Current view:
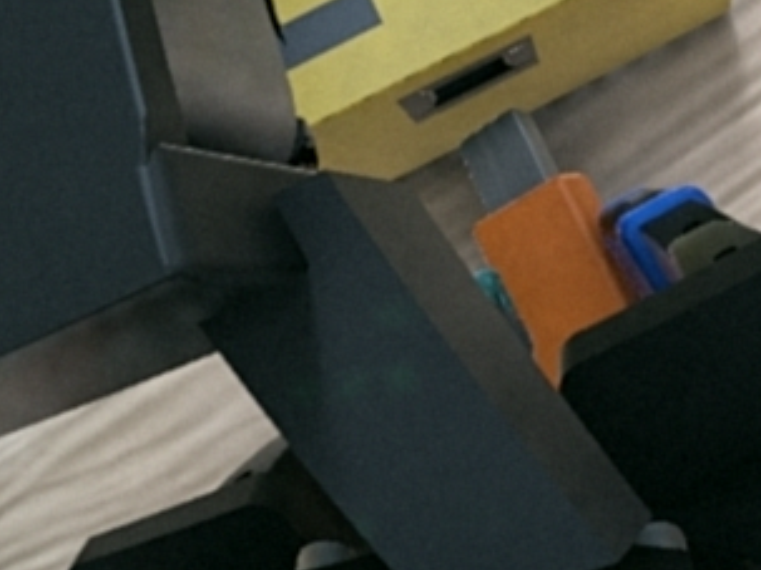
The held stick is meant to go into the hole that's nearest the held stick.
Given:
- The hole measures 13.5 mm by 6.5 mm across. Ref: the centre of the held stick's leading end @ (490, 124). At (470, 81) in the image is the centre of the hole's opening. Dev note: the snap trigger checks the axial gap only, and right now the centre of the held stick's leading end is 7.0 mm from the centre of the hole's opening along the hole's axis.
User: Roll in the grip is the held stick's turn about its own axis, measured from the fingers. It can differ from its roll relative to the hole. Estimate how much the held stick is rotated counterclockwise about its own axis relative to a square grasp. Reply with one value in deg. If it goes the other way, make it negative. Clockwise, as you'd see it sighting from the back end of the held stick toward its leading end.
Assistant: 14

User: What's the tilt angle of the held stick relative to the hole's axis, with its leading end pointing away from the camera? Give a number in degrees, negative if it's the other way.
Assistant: -2

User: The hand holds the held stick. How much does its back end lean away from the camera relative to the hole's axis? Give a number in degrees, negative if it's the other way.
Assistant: 2

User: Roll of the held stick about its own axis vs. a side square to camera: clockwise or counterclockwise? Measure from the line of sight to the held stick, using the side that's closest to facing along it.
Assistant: Counterclockwise

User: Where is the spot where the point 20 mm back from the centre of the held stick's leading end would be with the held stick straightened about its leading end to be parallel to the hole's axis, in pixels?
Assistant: (543, 230)

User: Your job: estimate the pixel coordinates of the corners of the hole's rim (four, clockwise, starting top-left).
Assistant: (426, 94), (507, 53), (513, 68), (436, 106)

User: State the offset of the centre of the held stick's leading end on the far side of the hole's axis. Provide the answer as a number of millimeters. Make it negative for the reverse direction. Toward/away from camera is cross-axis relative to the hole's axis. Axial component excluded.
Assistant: 4.2

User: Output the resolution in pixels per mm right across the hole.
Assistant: 6.0

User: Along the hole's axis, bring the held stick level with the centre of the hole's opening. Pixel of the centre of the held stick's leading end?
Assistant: (473, 89)

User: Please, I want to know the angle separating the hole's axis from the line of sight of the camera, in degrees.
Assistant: 70

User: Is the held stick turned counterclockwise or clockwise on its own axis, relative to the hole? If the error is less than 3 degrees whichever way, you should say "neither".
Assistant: Counterclockwise

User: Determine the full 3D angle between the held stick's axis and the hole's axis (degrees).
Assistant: 2
